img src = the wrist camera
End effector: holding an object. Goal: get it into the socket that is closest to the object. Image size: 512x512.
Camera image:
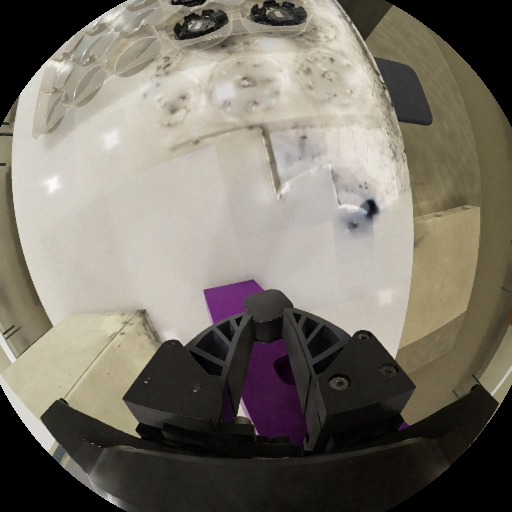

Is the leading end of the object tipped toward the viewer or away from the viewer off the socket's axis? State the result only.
Away
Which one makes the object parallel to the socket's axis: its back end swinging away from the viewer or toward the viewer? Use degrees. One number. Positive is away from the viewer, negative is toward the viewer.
+9
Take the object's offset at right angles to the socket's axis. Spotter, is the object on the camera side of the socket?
No
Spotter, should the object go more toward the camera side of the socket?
Yes
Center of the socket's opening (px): (295, 367)
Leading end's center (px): (268, 327)
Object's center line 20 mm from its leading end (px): (267, 305)
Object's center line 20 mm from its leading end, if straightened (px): (267, 302)
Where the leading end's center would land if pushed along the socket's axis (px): (270, 354)
